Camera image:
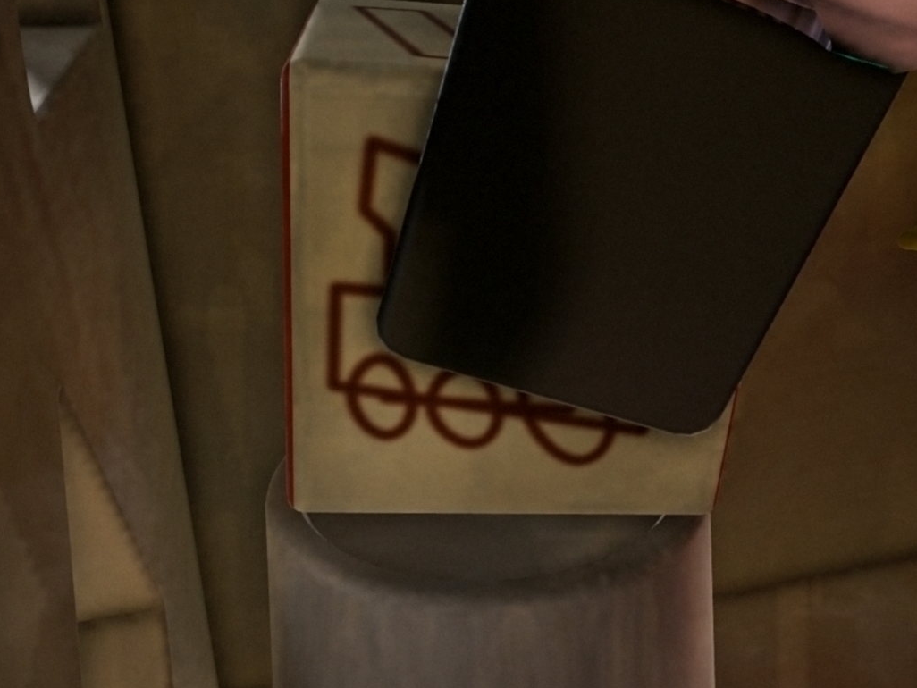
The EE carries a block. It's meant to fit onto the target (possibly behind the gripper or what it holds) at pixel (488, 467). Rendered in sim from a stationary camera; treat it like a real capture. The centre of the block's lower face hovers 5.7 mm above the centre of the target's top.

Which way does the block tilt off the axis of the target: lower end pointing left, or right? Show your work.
Lower end at (490, 415)
10 mm back along its center line: (499, 302)
If it were straight, that would be at (487, 300)
The difference has a component of 12.6 px right
At about 12.89 px/mm, that's 12.6 / 12.89 = 1.0 mm
Its rear end leans asin(1.0 / 10) = 6° that way, so its lower end points left
So: Left
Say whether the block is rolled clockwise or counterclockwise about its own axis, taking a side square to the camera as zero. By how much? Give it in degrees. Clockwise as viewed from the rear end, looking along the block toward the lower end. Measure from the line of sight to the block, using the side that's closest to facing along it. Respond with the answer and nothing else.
Counterclockwise, 8 degrees
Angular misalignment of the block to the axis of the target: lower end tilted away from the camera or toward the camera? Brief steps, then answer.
Lower end at (490, 415)
10 mm back along its center line: (499, 302)
If it were straight, that would be at (487, 300)
The difference has a component of 1.7 px toward the camera
At about 4.5 px/mm, that's 1.7 / 4.5 = 0.4 mm
Its rear end leans asin(0.4 / 10) = 2° that way, so its lower end points away from the camera
So: Away
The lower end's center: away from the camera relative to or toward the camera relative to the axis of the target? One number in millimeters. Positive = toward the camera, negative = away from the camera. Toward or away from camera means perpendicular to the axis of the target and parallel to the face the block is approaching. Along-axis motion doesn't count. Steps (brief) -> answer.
Lower end at (490, 415), target at (488, 467)
Gap along the axis ≈ 5.7 mm
Pushed straight on, it lands at (491, 476)
Its miss has a component of 9.1 px toward the camera
Scale that way ≈ 5.88 px/mm
Offset = 9.1 / 5.88 = 1.5 mm
So: 1.5
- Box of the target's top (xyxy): [265, 376, 709, 600]
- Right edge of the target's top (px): (707, 460)
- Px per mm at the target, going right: 11.7
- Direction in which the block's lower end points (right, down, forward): [-0.09, 0.90, 0.44]
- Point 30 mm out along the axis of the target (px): (478, 110)
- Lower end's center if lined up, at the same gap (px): (487, 407)
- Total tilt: 6 degrees
